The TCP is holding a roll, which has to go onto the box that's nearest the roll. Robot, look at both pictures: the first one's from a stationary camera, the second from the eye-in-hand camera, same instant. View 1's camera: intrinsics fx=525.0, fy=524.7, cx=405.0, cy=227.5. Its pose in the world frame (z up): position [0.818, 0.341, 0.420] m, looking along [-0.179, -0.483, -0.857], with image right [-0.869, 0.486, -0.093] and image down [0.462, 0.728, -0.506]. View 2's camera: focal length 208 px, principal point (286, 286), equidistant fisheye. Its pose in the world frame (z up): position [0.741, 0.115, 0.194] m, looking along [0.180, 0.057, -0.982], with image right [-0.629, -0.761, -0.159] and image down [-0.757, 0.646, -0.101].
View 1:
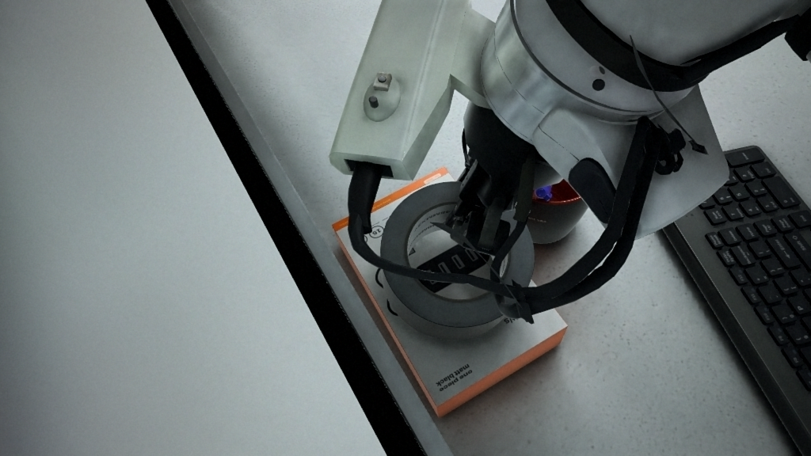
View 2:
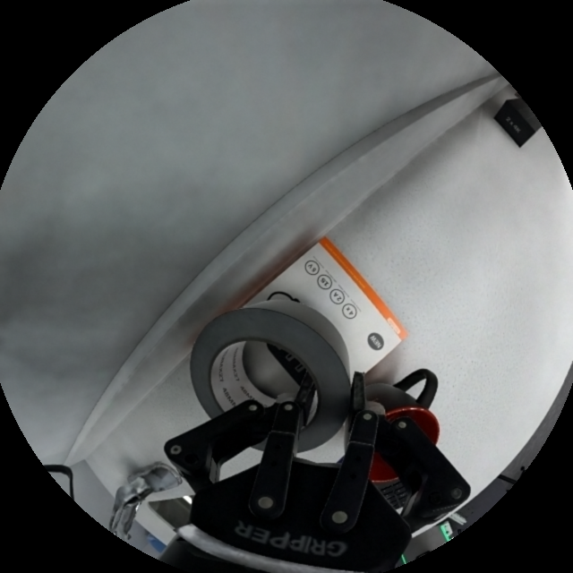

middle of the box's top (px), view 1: (440, 271)
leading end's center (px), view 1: (450, 270)
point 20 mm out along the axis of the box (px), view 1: (439, 261)
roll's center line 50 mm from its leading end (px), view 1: (457, 250)
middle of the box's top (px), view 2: (290, 351)
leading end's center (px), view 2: (281, 365)
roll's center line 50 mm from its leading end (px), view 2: (259, 393)
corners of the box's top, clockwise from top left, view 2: (187, 355), (325, 235), (409, 334), (258, 442)
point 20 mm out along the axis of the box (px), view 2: (286, 356)
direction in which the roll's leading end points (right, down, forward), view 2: [0.26, -0.05, 0.96]
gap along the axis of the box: 14.7 mm
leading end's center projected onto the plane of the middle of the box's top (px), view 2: (284, 361)
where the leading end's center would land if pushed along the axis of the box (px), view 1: (450, 278)

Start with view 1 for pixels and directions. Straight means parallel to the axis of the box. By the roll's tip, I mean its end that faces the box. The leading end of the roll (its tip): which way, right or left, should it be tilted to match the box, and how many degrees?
Right, 7°

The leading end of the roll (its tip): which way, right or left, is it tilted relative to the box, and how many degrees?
Left, 7°

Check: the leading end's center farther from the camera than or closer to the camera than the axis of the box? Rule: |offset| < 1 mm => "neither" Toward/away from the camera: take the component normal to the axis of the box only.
closer

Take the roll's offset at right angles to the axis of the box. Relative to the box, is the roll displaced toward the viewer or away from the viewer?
Toward the viewer

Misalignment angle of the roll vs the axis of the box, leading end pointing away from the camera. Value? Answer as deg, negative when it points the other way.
8

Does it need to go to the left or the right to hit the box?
left

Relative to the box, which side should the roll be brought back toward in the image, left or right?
Left

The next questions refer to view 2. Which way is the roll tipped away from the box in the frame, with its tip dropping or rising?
rising
